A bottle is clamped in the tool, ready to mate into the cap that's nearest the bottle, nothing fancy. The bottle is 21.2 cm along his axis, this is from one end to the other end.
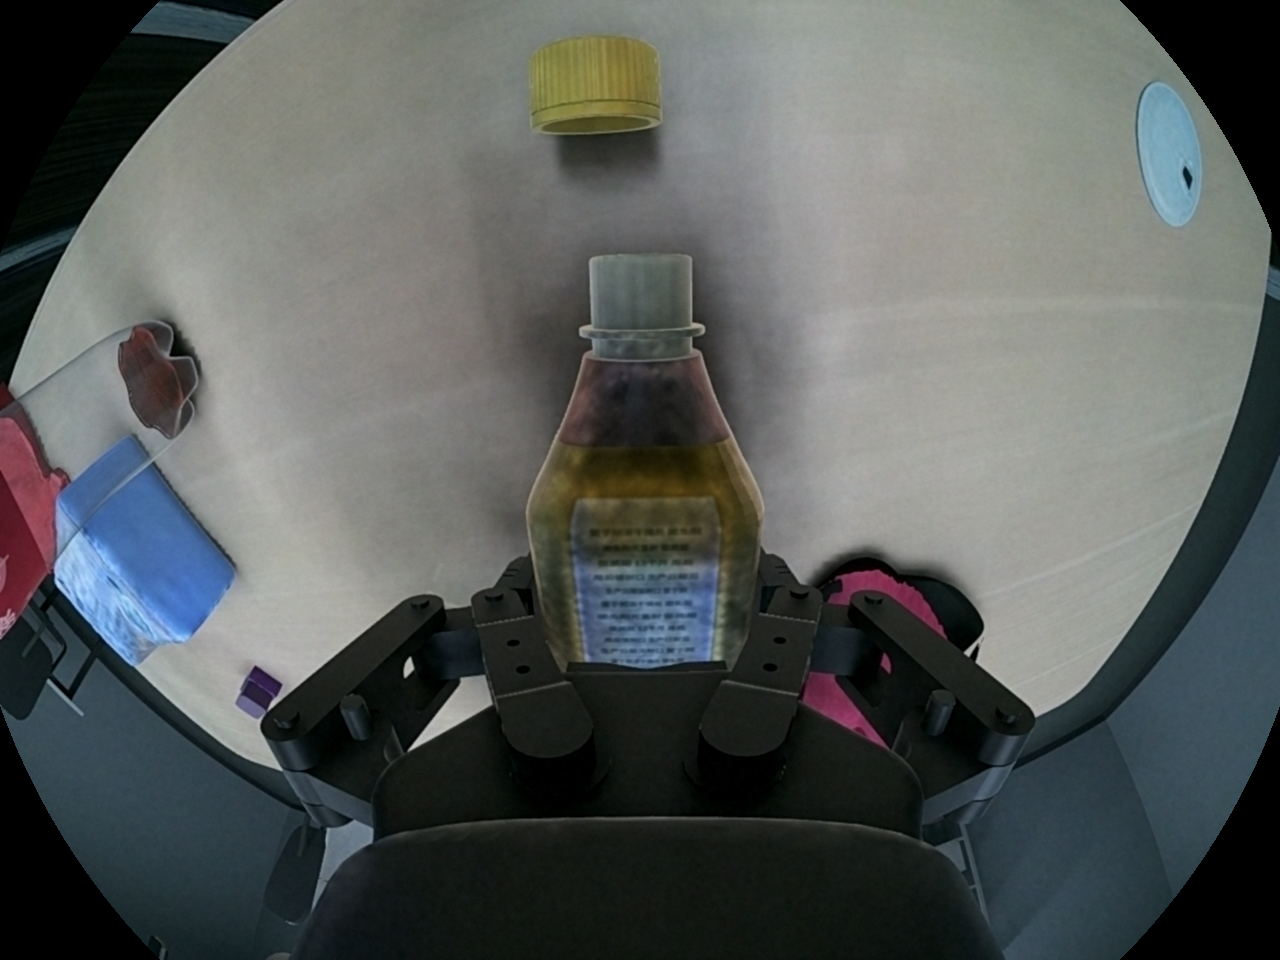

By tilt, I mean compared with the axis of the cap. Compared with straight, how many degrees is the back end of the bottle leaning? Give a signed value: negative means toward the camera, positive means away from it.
-11°
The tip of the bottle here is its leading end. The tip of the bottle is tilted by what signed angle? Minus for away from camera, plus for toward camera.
-11°
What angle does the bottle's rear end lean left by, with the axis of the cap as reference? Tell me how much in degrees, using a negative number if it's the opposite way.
+1
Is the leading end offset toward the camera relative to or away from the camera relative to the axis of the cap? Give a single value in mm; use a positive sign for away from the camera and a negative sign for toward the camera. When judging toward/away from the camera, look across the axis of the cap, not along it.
+2
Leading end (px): [640, 256]
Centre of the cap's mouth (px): [596, 125]
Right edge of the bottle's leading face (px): [691, 256]
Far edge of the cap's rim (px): [598, 132]
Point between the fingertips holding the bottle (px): [646, 571]
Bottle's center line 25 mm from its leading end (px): [642, 352]
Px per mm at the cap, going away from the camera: 0.6
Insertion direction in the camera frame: [-0.03, -0.82, -0.57]
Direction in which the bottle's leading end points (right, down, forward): [-0.02, -0.91, -0.41]
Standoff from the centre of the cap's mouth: 34 mm
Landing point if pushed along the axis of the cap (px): [636, 124]
